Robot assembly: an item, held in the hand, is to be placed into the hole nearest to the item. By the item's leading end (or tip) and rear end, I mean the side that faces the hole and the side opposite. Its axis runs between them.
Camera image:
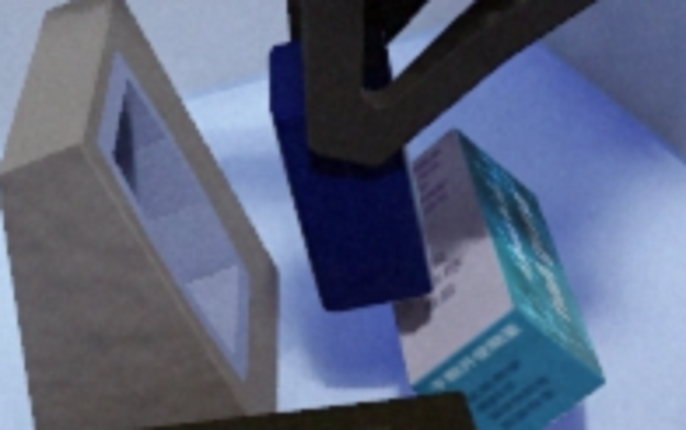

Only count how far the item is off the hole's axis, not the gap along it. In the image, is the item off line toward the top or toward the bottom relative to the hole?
Toward the bottom
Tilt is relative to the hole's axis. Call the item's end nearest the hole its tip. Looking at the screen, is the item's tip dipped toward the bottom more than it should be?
No
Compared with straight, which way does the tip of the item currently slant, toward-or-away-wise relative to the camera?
Toward the camera
